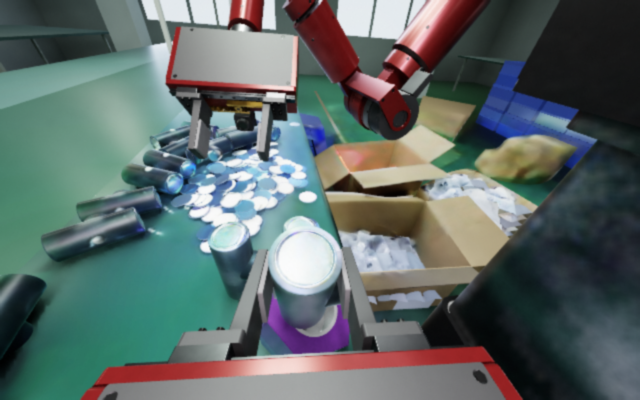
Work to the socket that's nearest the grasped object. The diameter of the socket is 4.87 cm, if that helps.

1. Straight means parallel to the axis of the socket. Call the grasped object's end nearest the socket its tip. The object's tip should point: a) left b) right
a
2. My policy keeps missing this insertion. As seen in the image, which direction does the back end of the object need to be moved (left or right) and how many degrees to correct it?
Right, 14 degrees
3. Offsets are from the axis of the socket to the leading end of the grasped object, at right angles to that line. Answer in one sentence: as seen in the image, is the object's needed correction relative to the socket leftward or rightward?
Its needed correction is rightward.
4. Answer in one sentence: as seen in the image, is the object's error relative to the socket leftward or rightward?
Its error is leftward.
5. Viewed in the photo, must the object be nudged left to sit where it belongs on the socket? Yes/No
No
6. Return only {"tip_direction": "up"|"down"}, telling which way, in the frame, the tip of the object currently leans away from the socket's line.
{"tip_direction": "up"}
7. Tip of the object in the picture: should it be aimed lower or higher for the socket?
lower
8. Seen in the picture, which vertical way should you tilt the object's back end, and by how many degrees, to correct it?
Up, 3°
